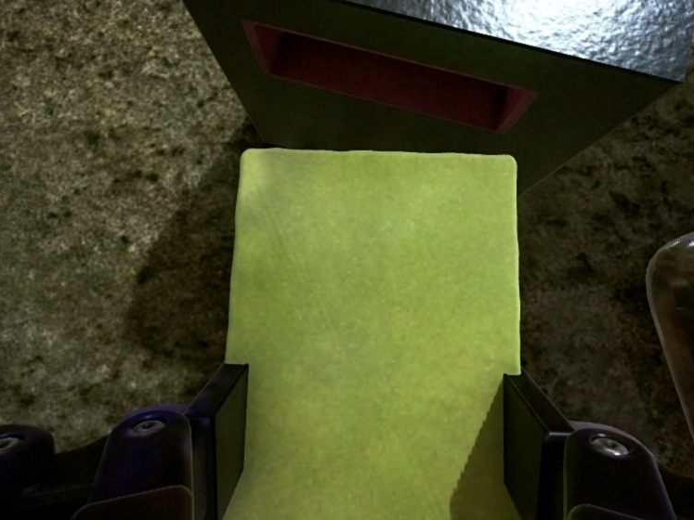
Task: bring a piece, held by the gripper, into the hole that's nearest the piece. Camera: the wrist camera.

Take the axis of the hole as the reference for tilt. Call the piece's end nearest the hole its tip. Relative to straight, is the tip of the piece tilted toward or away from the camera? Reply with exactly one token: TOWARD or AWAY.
AWAY
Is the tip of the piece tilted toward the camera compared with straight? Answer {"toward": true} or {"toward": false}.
{"toward": false}
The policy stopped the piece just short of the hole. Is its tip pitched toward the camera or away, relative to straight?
Its tip is pitched away from the camera.
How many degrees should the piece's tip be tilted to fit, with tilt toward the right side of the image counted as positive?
13°
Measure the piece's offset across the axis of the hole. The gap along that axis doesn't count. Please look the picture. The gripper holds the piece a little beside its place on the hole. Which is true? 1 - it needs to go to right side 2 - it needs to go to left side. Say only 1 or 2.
2
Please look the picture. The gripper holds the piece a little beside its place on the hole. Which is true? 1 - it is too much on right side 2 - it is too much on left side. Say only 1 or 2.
1
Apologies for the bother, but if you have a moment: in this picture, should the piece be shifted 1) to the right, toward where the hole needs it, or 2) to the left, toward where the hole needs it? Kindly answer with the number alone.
2
